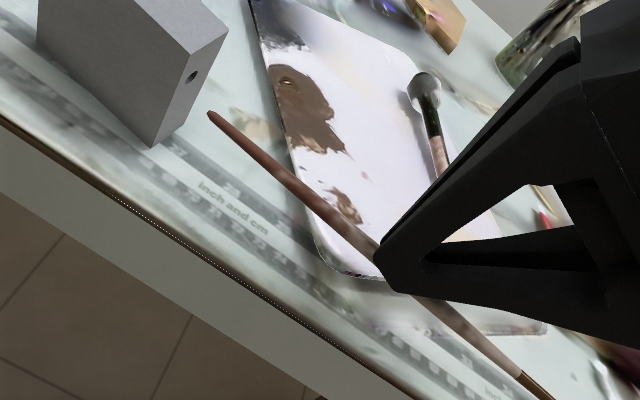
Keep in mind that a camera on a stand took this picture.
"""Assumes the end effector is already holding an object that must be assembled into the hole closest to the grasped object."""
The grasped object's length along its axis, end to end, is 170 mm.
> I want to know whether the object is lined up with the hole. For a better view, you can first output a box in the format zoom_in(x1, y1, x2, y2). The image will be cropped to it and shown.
zoom_in(120, 20, 290, 190)
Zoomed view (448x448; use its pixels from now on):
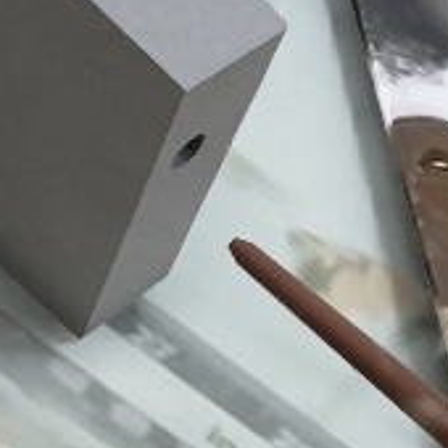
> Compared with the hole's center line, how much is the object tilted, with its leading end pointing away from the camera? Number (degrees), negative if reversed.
2
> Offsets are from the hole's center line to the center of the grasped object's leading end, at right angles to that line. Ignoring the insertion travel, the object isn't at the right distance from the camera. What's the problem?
It's too close to the camera.
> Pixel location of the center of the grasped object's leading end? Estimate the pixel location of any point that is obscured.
(232, 242)
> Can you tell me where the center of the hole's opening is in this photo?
(187, 152)
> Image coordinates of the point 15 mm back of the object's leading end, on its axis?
(329, 324)
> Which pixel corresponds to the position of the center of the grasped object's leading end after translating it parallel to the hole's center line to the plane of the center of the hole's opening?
(157, 171)
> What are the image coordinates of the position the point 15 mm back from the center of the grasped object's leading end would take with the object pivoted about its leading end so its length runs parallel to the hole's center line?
(324, 330)
